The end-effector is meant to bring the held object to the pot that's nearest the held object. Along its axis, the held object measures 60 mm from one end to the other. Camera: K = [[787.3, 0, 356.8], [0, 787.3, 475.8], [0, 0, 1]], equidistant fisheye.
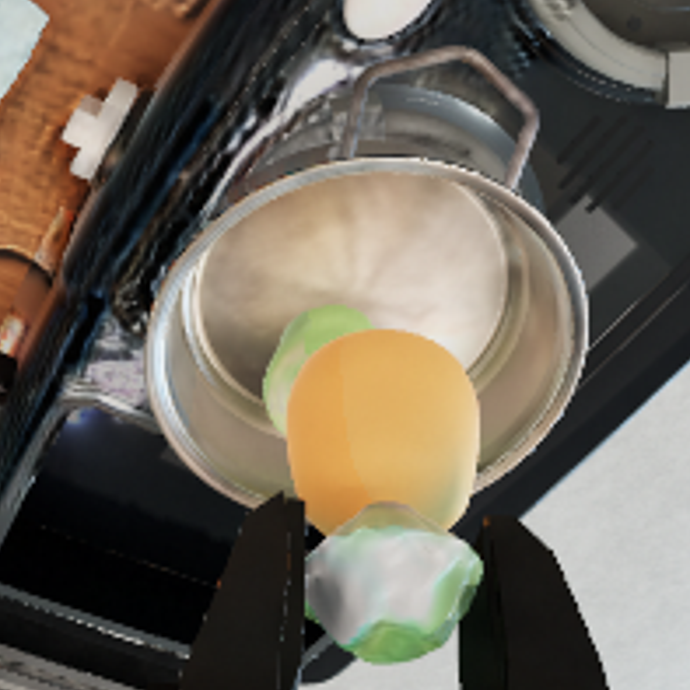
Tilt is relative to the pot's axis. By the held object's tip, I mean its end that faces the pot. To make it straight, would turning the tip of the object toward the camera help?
No

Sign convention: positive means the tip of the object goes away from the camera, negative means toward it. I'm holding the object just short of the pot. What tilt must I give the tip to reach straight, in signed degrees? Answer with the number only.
3
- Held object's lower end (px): (381,393)
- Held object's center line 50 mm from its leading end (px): (387,595)
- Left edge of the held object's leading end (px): (297,406)
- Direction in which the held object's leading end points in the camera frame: [0.00, -0.75, 0.66]
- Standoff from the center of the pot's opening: 9.4 mm
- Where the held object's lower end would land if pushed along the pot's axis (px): (375,367)
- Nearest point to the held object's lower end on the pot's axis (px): (381,397)
